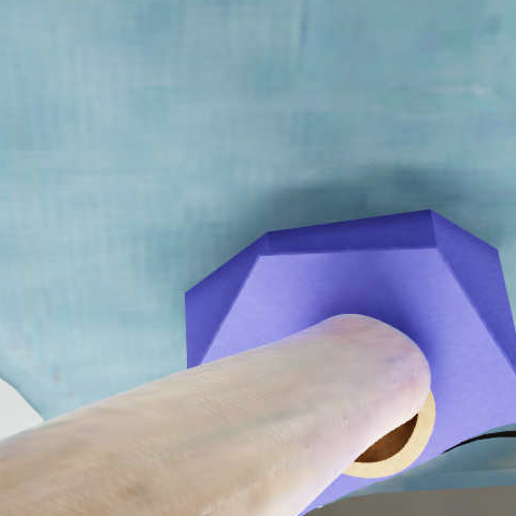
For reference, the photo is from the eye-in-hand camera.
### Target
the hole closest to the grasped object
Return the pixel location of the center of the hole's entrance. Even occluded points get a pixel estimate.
(350, 403)
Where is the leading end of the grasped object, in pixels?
(367, 369)
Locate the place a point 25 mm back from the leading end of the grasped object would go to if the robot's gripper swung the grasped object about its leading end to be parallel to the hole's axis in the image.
(356, 354)
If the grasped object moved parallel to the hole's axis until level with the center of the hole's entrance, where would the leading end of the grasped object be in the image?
(368, 370)
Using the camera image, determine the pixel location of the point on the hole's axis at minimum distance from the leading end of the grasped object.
(349, 402)
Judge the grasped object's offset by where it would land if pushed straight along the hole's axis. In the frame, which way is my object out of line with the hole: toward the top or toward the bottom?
top
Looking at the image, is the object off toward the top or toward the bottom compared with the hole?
It's off toward the top of the image.
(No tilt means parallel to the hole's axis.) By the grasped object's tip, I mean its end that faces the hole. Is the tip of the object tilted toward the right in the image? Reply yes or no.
yes
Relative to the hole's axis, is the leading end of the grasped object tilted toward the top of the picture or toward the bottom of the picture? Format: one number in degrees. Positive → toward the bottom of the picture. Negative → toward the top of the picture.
-13
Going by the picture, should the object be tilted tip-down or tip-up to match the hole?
tip-down
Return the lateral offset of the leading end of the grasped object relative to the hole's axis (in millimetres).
7.8
